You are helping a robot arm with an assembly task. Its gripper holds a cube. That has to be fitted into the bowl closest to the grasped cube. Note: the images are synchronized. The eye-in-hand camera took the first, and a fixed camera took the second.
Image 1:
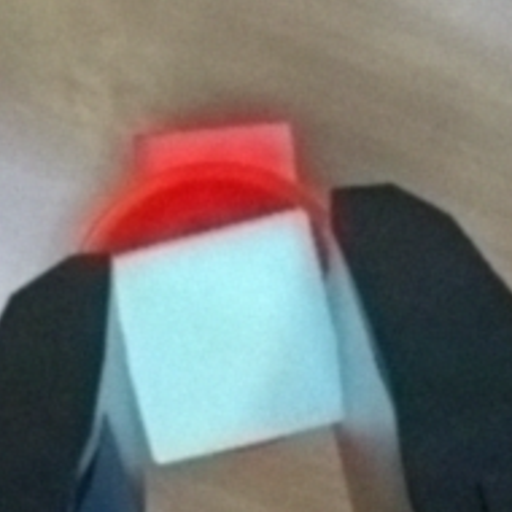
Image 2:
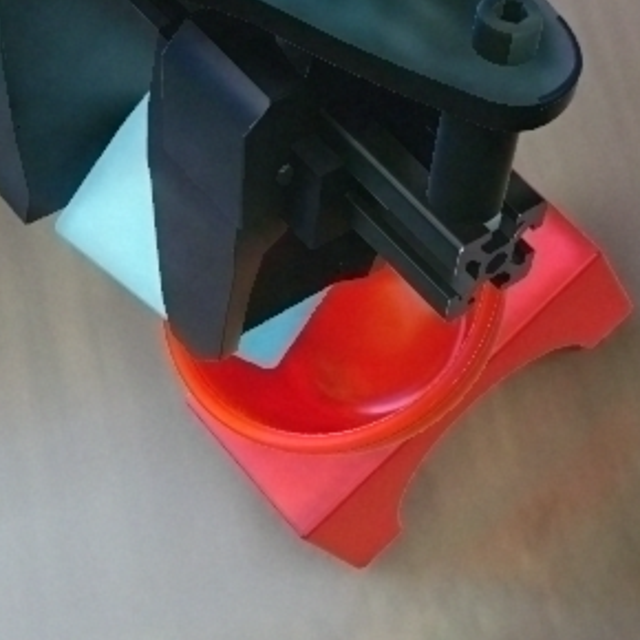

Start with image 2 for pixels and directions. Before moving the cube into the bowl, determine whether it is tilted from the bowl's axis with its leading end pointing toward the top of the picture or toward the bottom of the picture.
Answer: up

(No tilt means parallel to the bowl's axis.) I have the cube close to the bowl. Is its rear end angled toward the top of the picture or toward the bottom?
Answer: Bottom

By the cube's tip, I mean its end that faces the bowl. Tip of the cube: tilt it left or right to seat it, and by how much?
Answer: Left by 5°

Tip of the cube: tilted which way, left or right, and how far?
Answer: 5° to the right

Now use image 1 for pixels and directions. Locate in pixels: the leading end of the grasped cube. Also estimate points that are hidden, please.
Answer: [230, 315]

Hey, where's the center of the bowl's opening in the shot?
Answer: [216, 315]

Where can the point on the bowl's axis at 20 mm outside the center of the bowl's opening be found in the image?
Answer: [212, 352]

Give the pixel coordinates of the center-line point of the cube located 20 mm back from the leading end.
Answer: [229, 338]

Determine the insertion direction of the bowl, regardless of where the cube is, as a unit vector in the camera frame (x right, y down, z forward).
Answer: [0.08, -0.19, 0.98]

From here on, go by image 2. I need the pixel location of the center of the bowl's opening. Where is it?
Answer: [326, 274]

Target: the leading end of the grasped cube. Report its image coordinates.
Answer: [263, 245]

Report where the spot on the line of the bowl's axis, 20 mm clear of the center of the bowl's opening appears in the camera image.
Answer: [271, 222]

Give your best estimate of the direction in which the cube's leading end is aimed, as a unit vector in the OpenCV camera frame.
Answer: [0.41, 0.24, 0.88]

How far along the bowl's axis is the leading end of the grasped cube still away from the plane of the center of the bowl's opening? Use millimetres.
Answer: 12.7 mm

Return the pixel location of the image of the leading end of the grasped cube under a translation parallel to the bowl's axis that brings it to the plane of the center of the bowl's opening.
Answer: [298, 277]

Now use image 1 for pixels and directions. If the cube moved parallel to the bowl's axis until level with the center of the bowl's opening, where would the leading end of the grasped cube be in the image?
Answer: [231, 295]

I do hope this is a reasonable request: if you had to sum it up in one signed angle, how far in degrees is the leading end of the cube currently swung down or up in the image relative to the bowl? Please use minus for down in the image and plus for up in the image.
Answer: -7°

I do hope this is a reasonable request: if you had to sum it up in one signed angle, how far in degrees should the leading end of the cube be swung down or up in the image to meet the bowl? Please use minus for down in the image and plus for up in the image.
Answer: +7°
